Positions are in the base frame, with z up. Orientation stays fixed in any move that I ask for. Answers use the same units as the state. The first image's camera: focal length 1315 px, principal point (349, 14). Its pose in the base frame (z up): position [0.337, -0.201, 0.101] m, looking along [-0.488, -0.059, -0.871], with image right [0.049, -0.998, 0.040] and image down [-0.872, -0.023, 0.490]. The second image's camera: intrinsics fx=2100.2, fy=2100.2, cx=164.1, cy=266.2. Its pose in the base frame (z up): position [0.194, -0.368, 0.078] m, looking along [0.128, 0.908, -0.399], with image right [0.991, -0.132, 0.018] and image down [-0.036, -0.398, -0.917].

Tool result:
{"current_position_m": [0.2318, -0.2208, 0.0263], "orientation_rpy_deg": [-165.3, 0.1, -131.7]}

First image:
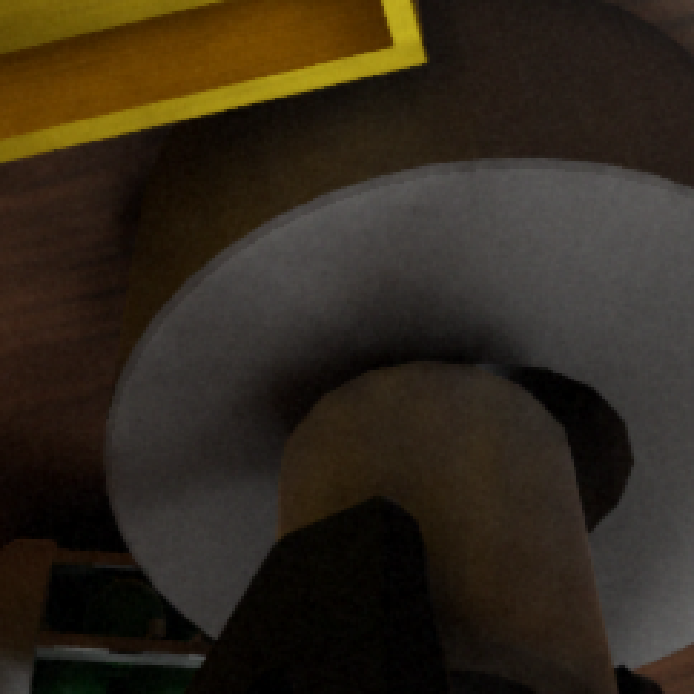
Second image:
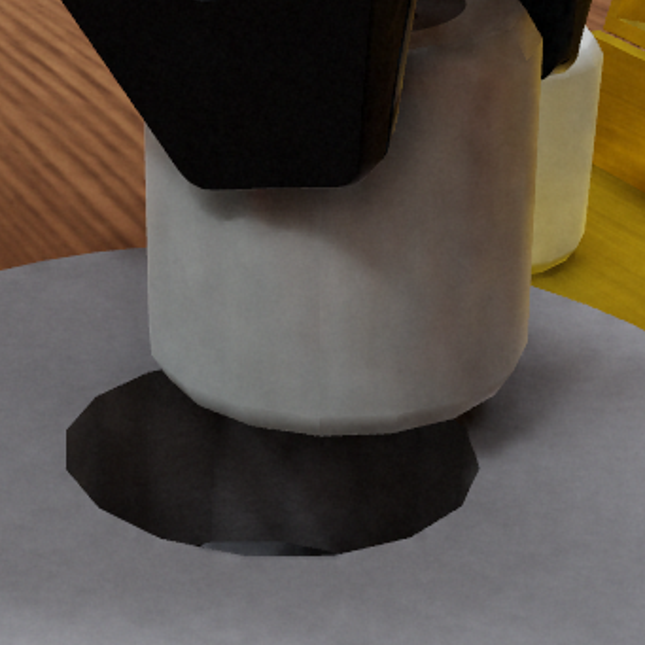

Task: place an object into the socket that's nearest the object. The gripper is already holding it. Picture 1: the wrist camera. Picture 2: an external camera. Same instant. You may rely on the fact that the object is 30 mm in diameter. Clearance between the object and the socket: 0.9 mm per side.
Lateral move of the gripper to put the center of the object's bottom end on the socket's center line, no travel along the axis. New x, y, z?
[0.2252, -0.2286, 0.0263]
